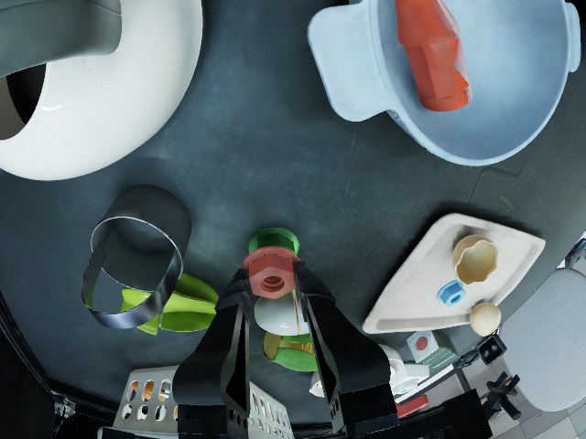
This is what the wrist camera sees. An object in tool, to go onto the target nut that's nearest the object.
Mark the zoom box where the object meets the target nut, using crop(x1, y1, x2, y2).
crop(220, 210, 330, 320)
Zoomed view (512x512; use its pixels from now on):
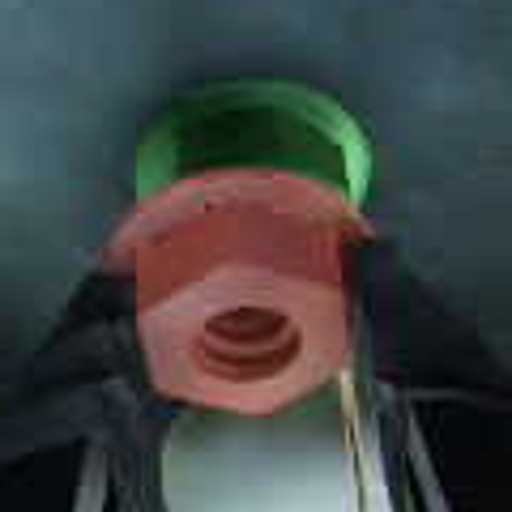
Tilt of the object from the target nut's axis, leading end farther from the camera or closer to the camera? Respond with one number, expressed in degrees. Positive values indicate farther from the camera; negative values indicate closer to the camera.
+1
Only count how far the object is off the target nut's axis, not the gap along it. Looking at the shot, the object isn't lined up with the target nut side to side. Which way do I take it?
Right
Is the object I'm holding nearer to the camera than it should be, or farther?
It's nearer than it should be.
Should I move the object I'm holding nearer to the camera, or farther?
I should move it farther.
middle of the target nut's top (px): (259, 230)
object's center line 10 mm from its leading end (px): (244, 326)
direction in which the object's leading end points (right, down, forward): [-0.13, -0.57, 0.81]
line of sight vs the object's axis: 45°
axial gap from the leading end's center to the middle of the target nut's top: 14 mm
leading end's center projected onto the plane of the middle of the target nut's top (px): (230, 192)
